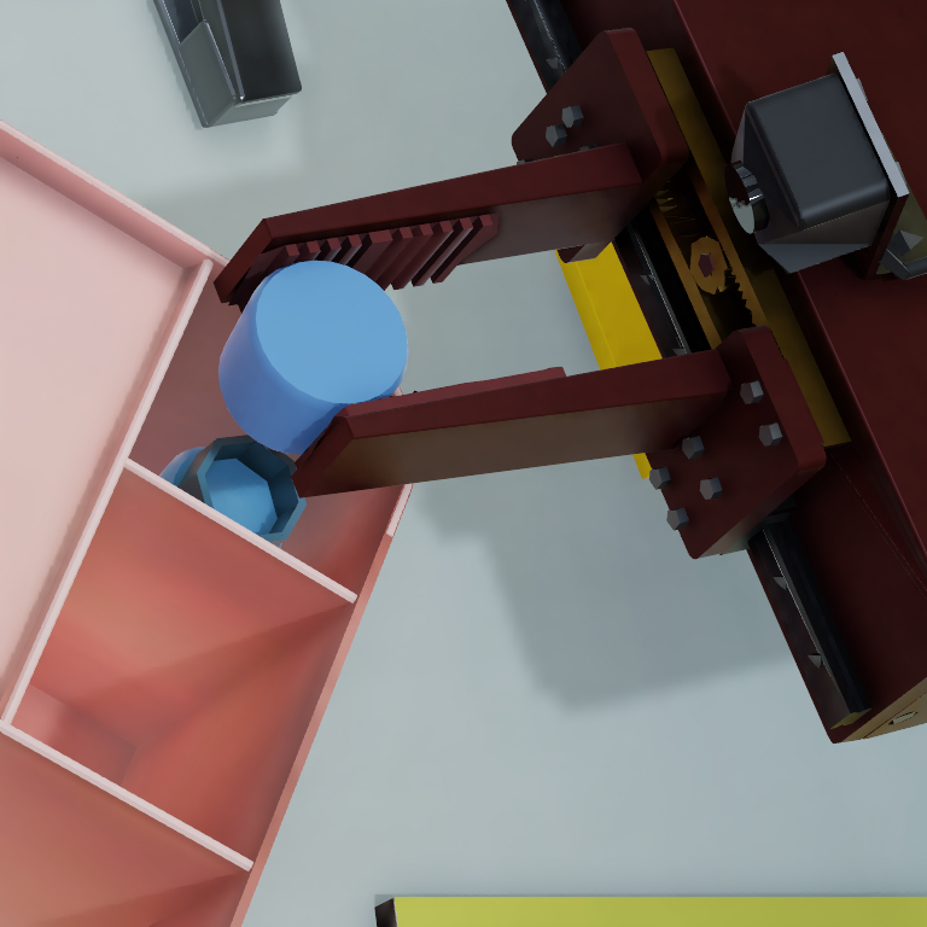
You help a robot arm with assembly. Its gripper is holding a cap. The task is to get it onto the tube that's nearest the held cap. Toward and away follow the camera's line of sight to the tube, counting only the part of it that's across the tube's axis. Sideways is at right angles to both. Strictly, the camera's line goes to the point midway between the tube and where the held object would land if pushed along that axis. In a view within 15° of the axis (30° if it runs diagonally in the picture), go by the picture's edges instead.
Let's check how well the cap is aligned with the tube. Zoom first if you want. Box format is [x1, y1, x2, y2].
[50, 280, 450, 680]
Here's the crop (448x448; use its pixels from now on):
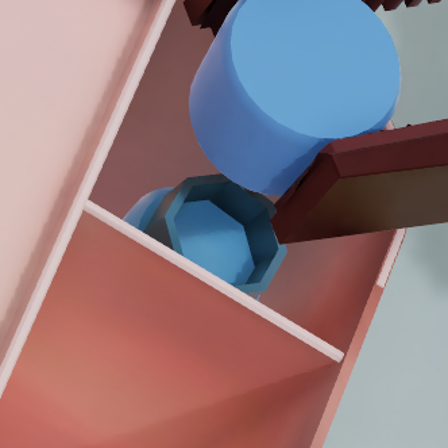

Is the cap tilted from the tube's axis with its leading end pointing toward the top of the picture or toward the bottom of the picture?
Down

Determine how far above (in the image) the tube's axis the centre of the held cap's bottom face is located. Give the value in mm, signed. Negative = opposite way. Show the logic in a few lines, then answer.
Leading end at [267, 122], tube at [226, 233]
Gap along the axis ≈ 22.3 mm
Pushed straight on, it lands at [202, 175]
Its miss has a component of 60.4 px toward the top of the picture
Scale that way ≈ 6.57 px/mm
Offset = 60.4 / 6.57 = 9.2 mm
Answer: +9.2

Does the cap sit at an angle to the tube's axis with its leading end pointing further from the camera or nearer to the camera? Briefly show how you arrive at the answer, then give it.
Leading end at [267, 122]
20 mm back along its center line: [313, 60]
If it were straight, that would be at [329, 73]
The difference has a component of 3.8 px nearer to the camera
At about 5.62 px/mm, that's 3.8 / 5.62 = 0.7 mm
Its tail end leans asin(0.7 / 20) = 2° that way, so its leading end points further from the camera
Answer: Further
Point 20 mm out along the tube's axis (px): [285, 188]
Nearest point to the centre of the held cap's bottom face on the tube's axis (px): [292, 182]
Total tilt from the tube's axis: 8°
